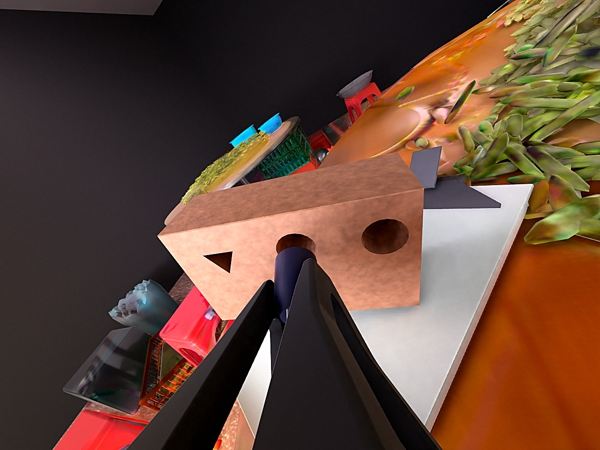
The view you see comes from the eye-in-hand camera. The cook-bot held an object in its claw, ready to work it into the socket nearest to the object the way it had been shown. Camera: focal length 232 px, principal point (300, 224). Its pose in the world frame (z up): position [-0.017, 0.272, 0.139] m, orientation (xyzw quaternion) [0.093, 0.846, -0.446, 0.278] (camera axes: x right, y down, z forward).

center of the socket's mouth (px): (296, 249)
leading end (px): (295, 262)
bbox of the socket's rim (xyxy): [276, 233, 317, 264]
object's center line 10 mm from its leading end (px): (296, 280)
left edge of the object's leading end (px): (274, 261)
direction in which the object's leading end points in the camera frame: [-0.06, -0.59, 0.81]
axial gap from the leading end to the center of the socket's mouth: 12 mm
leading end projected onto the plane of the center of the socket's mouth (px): (298, 245)
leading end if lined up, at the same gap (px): (293, 267)
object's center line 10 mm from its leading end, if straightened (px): (293, 280)
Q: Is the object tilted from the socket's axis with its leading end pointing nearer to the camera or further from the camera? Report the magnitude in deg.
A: 1° further
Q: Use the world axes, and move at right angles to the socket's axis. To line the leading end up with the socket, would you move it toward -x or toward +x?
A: +x
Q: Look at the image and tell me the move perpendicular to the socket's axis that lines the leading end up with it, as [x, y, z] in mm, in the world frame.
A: [2.5, 0.0, -2.1]
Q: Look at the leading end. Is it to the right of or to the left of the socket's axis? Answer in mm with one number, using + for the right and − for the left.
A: 0
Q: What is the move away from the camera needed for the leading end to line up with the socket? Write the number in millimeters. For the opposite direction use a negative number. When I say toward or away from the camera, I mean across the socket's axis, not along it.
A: +3
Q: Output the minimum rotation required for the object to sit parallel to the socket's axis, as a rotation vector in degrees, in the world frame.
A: [5, 0, -7]
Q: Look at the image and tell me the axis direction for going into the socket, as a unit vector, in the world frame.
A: [0.00, -1.00, 0.00]
